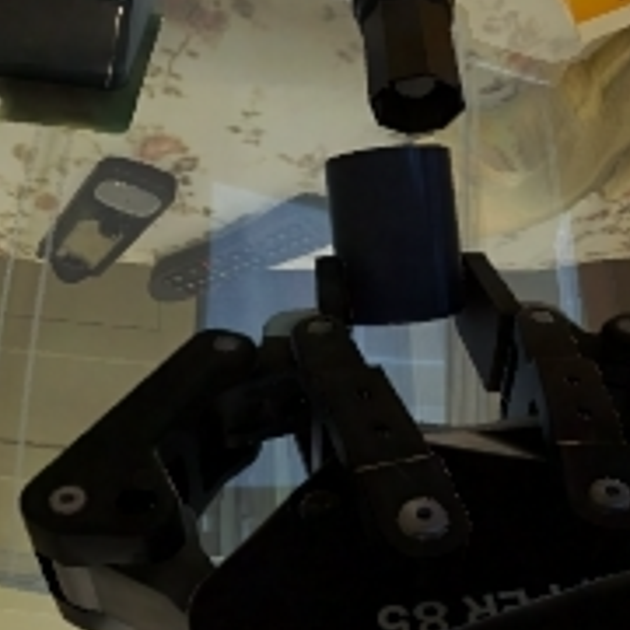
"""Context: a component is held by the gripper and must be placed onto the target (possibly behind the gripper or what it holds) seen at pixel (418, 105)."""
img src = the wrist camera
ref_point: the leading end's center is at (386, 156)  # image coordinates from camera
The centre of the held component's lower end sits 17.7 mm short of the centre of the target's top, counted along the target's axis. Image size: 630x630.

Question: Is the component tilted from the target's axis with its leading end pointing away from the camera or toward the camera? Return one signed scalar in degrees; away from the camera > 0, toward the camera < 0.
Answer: -26
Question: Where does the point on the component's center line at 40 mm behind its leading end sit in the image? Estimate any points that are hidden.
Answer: (402, 303)
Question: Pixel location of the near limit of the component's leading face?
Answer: (384, 146)
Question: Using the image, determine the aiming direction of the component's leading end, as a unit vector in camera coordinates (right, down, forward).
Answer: [-0.10, -0.99, 0.07]
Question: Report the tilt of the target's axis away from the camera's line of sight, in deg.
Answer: 51°
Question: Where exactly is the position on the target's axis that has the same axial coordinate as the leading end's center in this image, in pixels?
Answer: (424, 155)
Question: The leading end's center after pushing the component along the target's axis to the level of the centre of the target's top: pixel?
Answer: (382, 105)
